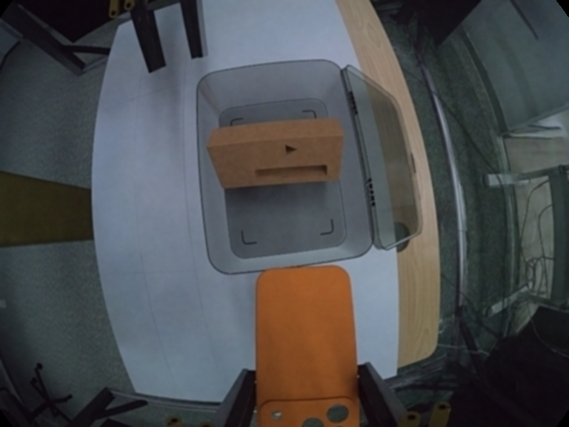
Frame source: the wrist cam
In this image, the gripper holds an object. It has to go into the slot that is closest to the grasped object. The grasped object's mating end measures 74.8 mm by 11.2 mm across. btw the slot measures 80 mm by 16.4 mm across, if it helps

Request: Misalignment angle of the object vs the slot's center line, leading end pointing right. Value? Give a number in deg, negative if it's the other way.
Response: 1

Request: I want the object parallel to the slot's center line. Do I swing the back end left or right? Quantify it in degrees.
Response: 1° right

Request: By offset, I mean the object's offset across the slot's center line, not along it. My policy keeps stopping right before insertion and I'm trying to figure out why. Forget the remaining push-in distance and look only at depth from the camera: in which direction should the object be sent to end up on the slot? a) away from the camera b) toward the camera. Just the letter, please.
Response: a

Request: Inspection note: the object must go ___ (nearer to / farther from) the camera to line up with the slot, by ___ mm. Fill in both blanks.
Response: Farther from, 2.6 mm

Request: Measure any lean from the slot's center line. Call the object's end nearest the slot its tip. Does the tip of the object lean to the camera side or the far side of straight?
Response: It leans to the camera side, by 7°.

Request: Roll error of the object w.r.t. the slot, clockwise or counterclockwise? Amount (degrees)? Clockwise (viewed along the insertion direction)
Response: 1° clockwise

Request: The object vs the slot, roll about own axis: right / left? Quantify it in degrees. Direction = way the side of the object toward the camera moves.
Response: 1° right
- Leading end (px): (302, 268)
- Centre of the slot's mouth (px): (291, 172)
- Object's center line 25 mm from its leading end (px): (304, 298)
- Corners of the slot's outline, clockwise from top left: (254, 169), (327, 164), (326, 175), (256, 180)
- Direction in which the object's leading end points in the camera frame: [-0.02, -0.87, 0.50]
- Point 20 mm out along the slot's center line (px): (292, 185)
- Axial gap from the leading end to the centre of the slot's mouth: 114.9 mm
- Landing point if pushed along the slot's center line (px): (295, 170)
